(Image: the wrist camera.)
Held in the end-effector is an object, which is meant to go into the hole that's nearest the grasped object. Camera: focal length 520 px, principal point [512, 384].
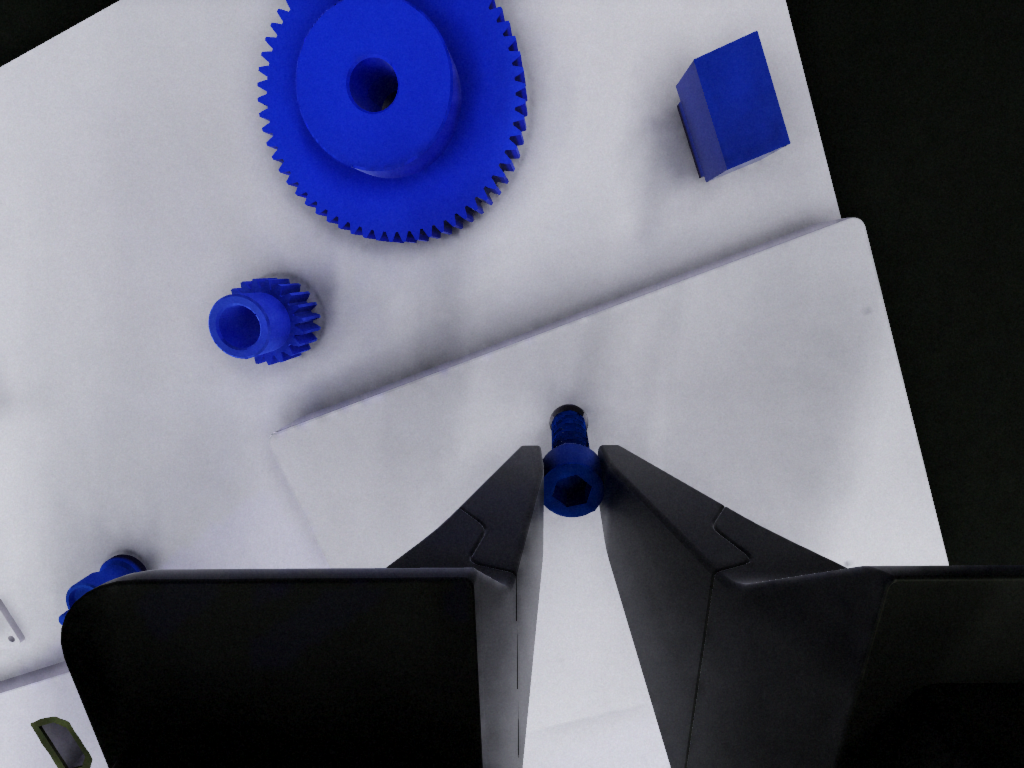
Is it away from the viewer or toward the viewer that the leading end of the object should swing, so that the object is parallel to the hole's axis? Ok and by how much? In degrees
Away, 10 degrees

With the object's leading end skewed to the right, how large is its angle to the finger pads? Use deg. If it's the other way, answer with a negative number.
3

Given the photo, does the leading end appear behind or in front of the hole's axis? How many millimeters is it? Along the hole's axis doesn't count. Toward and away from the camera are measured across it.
In front, 0.1 mm
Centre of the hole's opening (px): [568, 423]
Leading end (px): [568, 424]
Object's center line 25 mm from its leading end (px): [572, 482]
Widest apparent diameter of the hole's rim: 37 px
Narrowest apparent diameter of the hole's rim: 36 px
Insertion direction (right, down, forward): [0.09, -0.22, 0.97]
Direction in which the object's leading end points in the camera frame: [0.07, -0.39, 0.92]
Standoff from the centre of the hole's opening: 1.4 mm
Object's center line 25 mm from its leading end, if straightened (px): [570, 462]
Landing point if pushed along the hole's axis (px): [568, 422]
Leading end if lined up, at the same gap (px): [569, 424]
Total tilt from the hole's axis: 10 degrees
